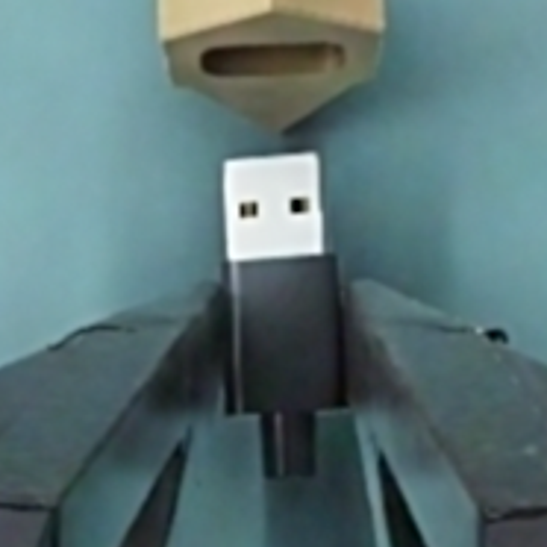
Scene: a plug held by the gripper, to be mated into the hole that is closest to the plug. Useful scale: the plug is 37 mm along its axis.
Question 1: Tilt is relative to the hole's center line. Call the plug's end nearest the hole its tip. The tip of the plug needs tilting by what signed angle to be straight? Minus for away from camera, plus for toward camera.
-5.4°

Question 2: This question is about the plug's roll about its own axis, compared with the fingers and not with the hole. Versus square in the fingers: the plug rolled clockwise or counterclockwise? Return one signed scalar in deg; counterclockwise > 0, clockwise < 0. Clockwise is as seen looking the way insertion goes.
9.2

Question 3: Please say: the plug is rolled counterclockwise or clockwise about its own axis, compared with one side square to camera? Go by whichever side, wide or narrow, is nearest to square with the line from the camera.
Counterclockwise

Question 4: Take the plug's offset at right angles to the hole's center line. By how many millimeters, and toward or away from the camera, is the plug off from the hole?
8 mm away from the camera.

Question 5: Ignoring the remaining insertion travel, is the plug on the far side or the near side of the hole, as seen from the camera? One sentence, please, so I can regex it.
It is on the far side.
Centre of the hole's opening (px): (272, 60)
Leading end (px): (274, 161)
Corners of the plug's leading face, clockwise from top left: (222, 162), (321, 153), (327, 161), (230, 169)
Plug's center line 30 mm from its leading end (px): (287, 415)
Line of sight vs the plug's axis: 77.4°
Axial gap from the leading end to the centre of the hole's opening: 10 mm
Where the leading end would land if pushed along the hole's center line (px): (271, 85)
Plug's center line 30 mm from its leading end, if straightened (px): (284, 413)
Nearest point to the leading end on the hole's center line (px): (276, 140)
